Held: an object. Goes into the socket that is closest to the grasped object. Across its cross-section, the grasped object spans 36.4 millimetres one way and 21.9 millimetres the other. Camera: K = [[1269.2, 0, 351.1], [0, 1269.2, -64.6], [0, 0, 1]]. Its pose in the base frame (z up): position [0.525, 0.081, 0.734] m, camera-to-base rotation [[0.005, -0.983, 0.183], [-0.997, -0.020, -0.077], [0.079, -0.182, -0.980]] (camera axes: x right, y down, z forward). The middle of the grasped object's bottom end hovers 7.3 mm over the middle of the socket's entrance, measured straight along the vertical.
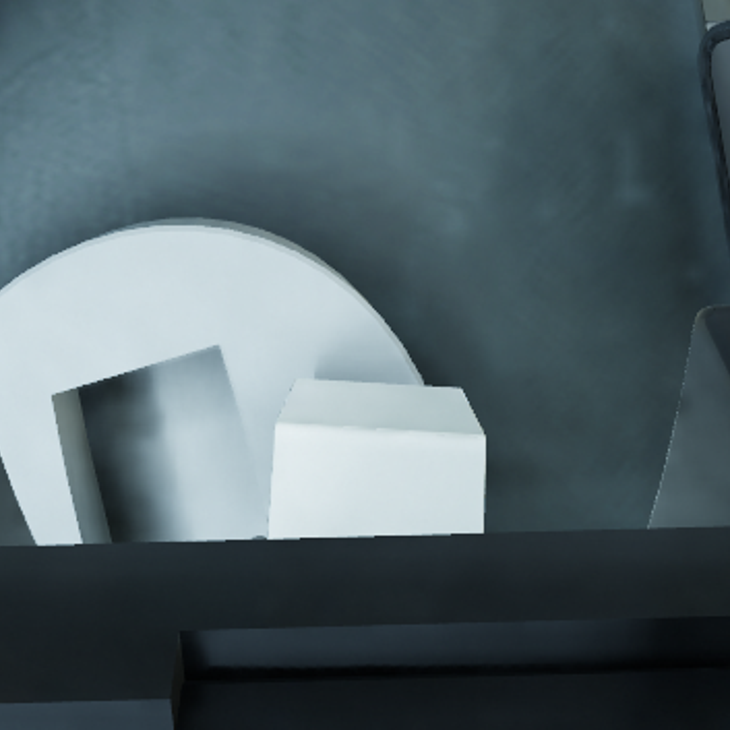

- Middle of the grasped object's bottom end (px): [370, 535]
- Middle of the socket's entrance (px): [171, 516]
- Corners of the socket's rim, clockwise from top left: [47, 395], [222, 343], [298, 639], [118, 699]
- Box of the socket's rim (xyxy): [47, 343, 298, 699]
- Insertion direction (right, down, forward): [-0.08, 0.18, 0.98]
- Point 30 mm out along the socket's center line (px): [154, 591]
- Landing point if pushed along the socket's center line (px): [365, 519]
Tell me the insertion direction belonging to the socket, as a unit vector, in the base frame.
[0.00, 0.00, -1.00]
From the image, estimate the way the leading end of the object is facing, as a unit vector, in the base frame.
[-0.03, -0.09, -1.00]
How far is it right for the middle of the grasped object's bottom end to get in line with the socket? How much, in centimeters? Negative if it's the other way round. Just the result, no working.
-2.51
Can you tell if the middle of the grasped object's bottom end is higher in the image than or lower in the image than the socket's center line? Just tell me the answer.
Lower
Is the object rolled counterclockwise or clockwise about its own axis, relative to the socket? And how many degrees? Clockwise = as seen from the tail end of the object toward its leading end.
Clockwise, 19 degrees
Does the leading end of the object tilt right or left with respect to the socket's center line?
Right
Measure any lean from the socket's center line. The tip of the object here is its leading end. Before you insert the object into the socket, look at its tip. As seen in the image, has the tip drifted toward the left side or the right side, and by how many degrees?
The right side, 5 degrees
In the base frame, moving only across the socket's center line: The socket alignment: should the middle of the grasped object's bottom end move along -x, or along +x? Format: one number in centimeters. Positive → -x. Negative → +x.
-0.07
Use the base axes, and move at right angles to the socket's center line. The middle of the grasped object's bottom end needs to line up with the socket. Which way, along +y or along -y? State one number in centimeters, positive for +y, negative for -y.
2.51
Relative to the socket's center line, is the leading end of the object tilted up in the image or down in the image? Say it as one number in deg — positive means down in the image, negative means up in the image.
2
